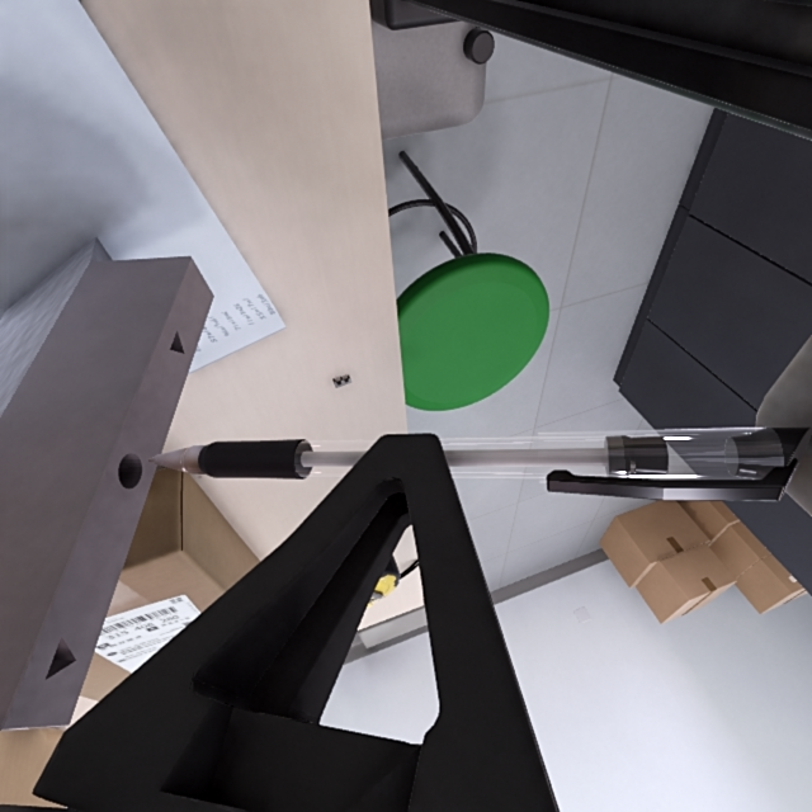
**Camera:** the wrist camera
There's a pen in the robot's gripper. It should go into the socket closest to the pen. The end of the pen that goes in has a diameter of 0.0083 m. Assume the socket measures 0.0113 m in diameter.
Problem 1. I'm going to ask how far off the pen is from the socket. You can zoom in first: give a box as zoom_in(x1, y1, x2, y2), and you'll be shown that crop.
zoom_in(20, 350, 270, 600)
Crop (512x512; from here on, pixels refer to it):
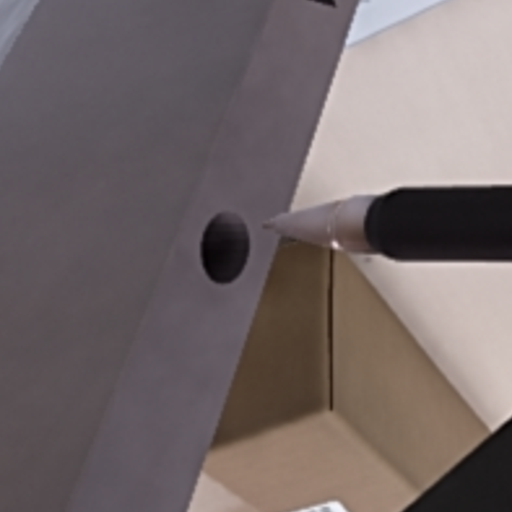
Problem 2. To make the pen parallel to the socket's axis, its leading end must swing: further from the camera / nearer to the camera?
Nearer
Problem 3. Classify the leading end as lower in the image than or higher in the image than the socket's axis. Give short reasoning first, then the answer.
Leading end at [264, 224], socket at [226, 247]
Gap along the axis ≈ 10.9 mm
Pushed straight in, it lands at [194, 226]
Its miss has a component of 21.8 px toward the top of the picture
Scale that way ≈ 6.65 px/mm
Offset = 21.8 / 6.65 = 3.3 mm
Answer: Higher
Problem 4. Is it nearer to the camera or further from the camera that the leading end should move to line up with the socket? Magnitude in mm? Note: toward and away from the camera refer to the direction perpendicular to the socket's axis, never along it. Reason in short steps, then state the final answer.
Leading end at [264, 224], socket at [226, 247]
Gap along the axis ≈ 10.9 mm
Pushed straight in, it lands at [194, 226]
Its miss has a component of 32.6 px nearer to the camera
Scale that way ≈ 4.57 px/mm
Offset = 32.6 / 4.57 = 7.1 mm
Answer: 7.1 mm further
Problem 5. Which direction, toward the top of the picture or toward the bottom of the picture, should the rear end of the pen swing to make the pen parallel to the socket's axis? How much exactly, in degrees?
1° up
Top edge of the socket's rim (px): [227, 210]
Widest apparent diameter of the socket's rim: 74 px
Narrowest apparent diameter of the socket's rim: 49 px
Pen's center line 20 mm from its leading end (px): [374, 224]
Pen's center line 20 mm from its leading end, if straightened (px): [395, 221]
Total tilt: 14°
